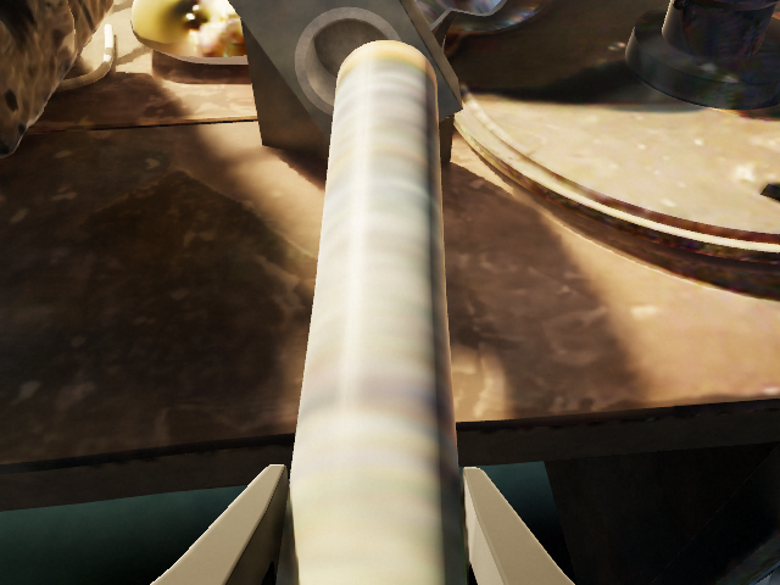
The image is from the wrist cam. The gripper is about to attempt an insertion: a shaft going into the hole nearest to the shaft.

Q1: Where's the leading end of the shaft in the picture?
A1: (386, 85)
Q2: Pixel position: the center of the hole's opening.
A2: (350, 66)
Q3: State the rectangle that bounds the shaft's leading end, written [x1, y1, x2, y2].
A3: [337, 38, 436, 126]
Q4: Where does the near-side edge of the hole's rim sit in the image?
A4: (356, 18)
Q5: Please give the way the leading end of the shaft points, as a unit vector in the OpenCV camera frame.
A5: [0.01, -0.76, 0.65]
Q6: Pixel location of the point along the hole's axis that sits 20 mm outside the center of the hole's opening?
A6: (346, 89)
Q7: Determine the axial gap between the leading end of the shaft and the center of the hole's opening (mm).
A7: 23.6 mm
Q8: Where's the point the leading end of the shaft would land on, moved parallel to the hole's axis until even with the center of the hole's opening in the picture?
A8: (388, 58)
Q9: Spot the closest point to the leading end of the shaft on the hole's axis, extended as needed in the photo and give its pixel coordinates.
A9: (345, 93)
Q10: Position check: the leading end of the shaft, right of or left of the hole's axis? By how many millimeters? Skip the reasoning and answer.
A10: right, 11.3 mm
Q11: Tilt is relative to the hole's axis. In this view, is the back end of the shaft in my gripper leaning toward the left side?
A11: No
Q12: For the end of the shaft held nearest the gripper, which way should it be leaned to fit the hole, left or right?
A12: left
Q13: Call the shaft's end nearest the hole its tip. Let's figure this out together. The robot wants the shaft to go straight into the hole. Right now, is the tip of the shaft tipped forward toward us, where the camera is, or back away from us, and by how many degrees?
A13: Forward toward us, 12 degrees.
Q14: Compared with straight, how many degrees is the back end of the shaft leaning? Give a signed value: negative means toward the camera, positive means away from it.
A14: +12°
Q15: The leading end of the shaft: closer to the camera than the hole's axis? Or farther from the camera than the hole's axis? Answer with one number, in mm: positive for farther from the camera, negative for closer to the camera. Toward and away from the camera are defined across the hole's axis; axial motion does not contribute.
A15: -4.4
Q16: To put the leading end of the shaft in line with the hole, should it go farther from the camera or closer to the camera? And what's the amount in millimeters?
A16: farther, 4.4 mm
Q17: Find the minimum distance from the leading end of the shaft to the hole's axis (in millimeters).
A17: 12.2 mm
